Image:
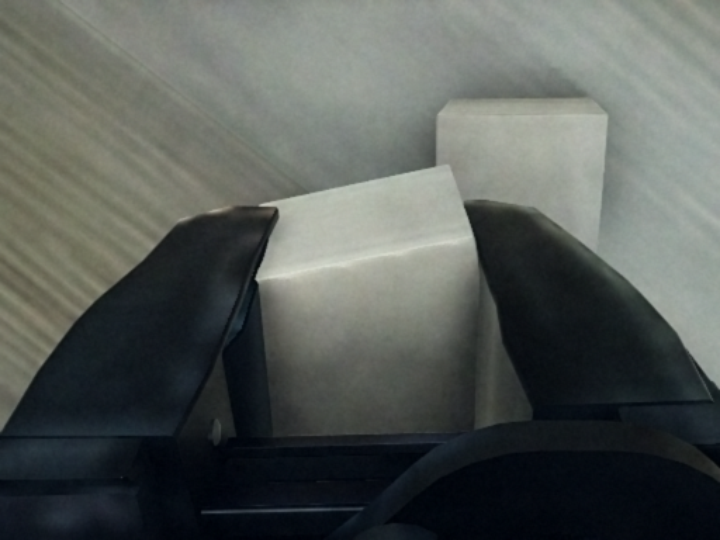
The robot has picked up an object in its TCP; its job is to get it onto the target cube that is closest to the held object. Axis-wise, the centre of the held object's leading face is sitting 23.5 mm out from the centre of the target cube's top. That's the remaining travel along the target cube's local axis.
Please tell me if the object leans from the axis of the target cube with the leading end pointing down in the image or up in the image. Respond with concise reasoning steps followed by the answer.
Leading end at (373, 270)
20 mm back along its center line: (373, 335)
If it were straight, that would be at (344, 320)
The difference has a component of 14.1 px down in the image
At about 7.21 px/mm, that's 14.1 / 7.21 = 2.0 mm
Its rear end leans asin(2.0 / 20) = 6° that way, so its leading end points up in the image
Answer: up
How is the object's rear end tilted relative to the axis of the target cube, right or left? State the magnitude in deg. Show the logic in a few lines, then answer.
Leading end at (373, 270)
20 mm back along its center line: (373, 335)
If it were straight, that would be at (344, 320)
The difference has a component of 28.1 px right
At about 7.7 px/mm, that's 28.1 / 7.7 = 3.6 mm
Its rear end leans asin(3.6 / 20) = 10° that way, so its leading end points left
Answer: right, 10°
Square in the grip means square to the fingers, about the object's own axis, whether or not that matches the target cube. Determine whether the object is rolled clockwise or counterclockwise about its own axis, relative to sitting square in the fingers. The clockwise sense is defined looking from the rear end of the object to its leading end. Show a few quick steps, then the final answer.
Across its leading end, its midline runs from (283, 288) to (465, 252)
Square in the fingers, that would run from (280, 273) to (466, 267)
So it's rolled about 10° counterclockwise
Answer: counterclockwise
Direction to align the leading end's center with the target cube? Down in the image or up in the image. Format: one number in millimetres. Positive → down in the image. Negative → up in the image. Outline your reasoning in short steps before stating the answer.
Leading end at (373, 270), target cube at (517, 197)
Gap along the axis ≈ 23.5 mm
Pushed straight on, it lands at (396, 230)
Its miss has a component of 39.1 px down in the image
Scale that way ≈ 5.43 px/mm
Offset = 39.1 / 5.43 = 7.2 mm
Answer: -7.2
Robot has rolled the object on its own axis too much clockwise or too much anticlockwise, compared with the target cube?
anticlockwise
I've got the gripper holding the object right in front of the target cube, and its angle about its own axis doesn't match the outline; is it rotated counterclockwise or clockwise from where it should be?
It's rotated 11° counterclockwise from where it should be.
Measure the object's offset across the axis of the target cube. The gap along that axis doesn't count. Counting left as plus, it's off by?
21.1 mm
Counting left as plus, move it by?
-21.1 mm
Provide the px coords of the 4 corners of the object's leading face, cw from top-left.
(258, 203), (449, 162), (480, 332), (306, 365)
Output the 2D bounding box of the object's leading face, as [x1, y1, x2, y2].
[258, 162, 480, 365]
